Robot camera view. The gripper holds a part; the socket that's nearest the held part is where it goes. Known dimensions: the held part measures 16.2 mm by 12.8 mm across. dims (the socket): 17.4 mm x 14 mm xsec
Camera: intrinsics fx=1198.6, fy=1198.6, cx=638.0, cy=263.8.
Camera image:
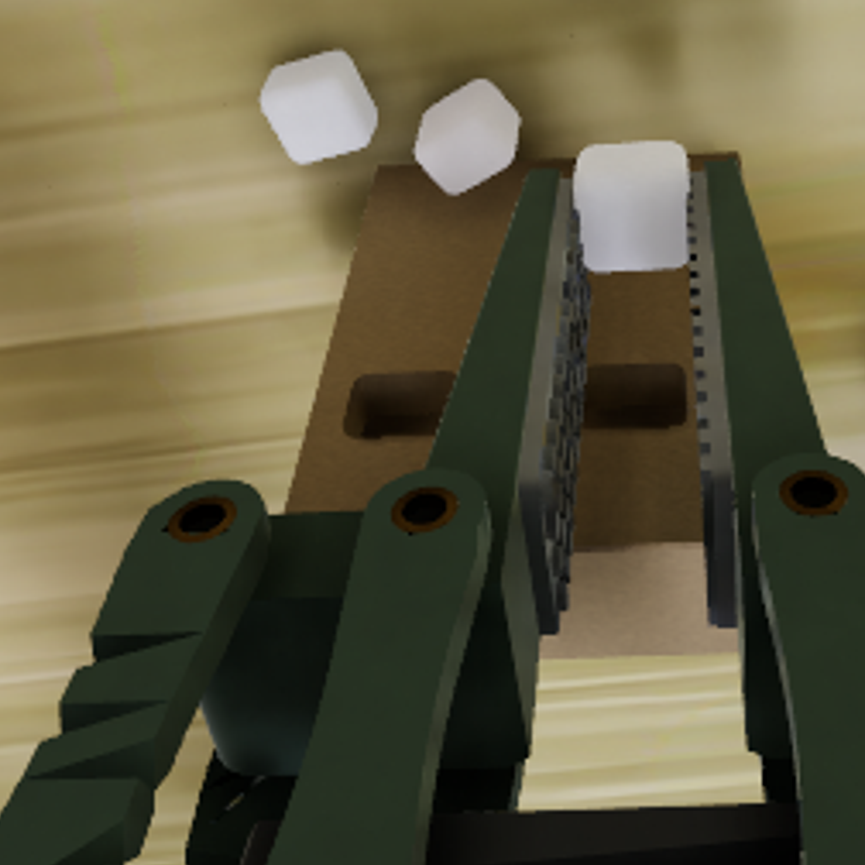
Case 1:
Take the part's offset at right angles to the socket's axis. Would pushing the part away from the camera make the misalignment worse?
Yes
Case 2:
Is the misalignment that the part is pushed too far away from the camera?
Yes
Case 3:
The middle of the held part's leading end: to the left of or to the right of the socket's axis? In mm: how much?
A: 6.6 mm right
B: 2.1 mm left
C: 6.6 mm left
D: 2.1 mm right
D
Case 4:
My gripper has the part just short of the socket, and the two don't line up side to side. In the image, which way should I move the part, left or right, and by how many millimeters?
Left, 2.1 mm
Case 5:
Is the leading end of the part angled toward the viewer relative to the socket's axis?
Yes
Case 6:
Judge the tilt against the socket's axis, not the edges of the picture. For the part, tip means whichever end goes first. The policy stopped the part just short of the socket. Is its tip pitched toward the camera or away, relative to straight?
Its tip is pitched toward the camera.
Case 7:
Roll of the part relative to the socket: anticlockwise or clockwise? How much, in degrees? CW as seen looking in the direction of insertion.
1° clockwise
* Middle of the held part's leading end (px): (637, 255)
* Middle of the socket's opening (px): (631, 395)
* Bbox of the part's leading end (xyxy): [582, 232, 691, 279]
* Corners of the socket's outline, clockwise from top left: (576, 366), (685, 362), (689, 426), (574, 430)
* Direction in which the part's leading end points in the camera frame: [0.07, 0.86, 0.50]
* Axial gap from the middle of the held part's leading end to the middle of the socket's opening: 22.5 mm
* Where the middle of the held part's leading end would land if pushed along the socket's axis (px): (642, 364)
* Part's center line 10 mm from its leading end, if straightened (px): (634, 201)
